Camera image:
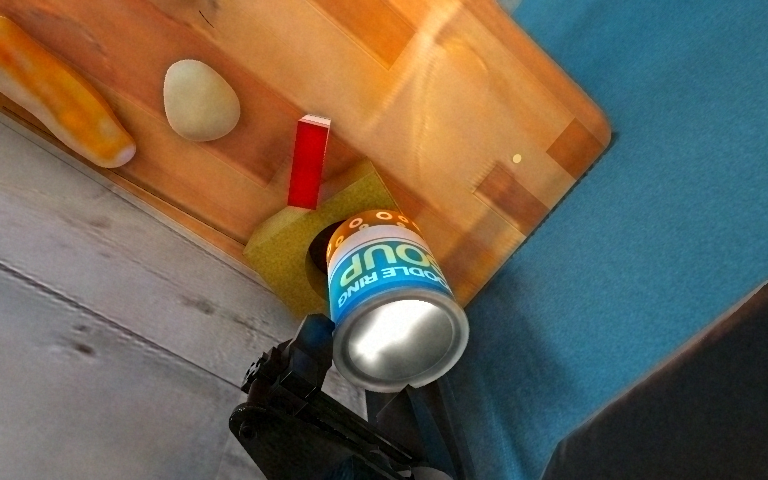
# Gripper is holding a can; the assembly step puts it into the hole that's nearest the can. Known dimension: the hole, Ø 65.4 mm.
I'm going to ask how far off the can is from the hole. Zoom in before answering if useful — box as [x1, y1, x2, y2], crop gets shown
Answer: [200, 100, 500, 400]
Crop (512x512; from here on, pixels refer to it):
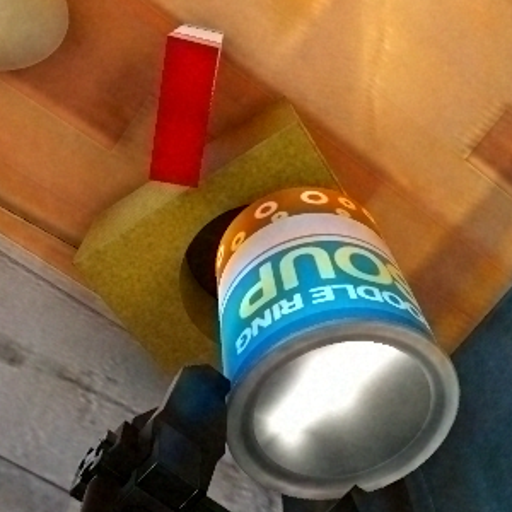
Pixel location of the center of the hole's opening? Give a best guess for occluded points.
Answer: [264, 282]
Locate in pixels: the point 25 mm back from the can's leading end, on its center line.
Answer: [312, 301]
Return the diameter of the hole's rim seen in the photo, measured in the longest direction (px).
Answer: 168
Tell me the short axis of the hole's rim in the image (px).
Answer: 151
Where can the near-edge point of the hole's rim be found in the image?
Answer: [247, 204]
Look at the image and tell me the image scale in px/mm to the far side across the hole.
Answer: 2.3
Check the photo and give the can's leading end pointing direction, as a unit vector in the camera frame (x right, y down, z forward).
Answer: [-0.16, -0.49, 0.85]
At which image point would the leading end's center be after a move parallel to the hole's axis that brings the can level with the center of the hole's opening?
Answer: [299, 255]
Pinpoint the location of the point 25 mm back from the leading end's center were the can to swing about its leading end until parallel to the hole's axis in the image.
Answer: [309, 292]
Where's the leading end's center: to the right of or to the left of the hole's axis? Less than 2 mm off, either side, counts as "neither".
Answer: right
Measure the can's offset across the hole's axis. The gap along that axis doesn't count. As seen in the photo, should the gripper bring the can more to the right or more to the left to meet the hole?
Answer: It should bring it more to the left.
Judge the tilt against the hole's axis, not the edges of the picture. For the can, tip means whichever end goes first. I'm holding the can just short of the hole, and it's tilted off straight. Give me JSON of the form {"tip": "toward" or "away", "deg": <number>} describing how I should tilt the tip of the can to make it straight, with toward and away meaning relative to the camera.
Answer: {"tip": "away", "deg": 9}
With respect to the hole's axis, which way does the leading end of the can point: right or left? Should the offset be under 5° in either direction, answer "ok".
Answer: ok
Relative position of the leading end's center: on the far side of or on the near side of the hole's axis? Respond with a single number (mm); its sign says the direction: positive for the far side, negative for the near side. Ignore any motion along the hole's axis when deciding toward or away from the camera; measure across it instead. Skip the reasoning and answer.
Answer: -8.3
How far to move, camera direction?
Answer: 8.3 mm away from the camera.
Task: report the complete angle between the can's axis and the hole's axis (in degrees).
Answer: 9
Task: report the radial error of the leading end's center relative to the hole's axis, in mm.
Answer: 17.4
